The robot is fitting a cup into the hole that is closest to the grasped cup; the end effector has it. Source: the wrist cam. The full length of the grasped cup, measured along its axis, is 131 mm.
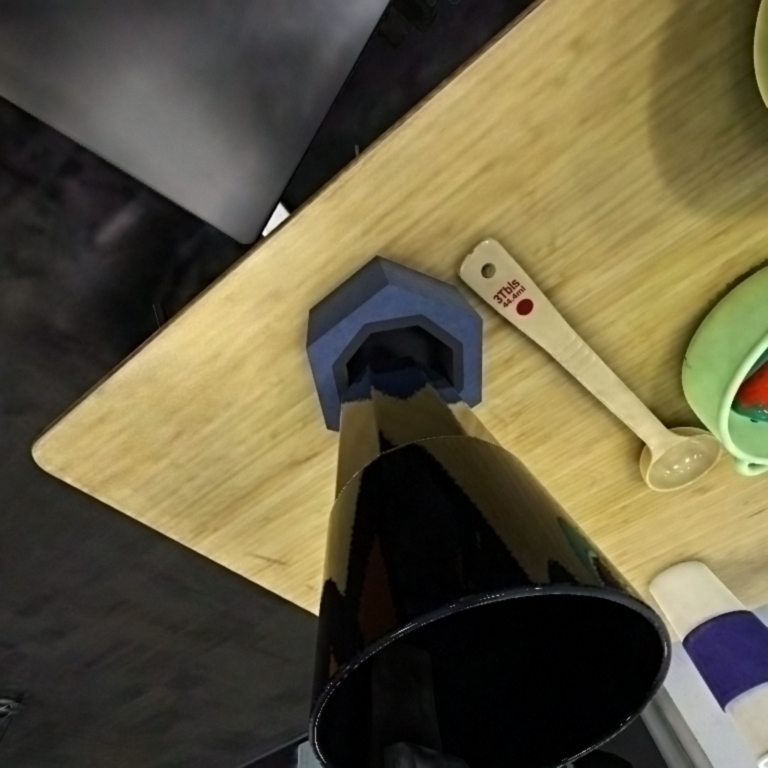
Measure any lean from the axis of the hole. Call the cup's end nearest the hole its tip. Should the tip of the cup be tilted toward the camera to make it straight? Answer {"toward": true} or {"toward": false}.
{"toward": true}
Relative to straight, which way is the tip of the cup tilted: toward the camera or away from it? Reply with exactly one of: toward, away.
away
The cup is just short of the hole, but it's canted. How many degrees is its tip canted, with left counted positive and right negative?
+2°
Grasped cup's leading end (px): [396, 405]
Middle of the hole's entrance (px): [400, 377]
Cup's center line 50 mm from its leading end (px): [416, 468]
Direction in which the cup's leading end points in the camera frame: [-0.13, -0.44, 0.89]
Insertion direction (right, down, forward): [-0.13, -0.53, 0.84]
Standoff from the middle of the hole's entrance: 23 mm
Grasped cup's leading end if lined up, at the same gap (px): [407, 401]
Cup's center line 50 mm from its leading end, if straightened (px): [415, 478]
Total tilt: 6°
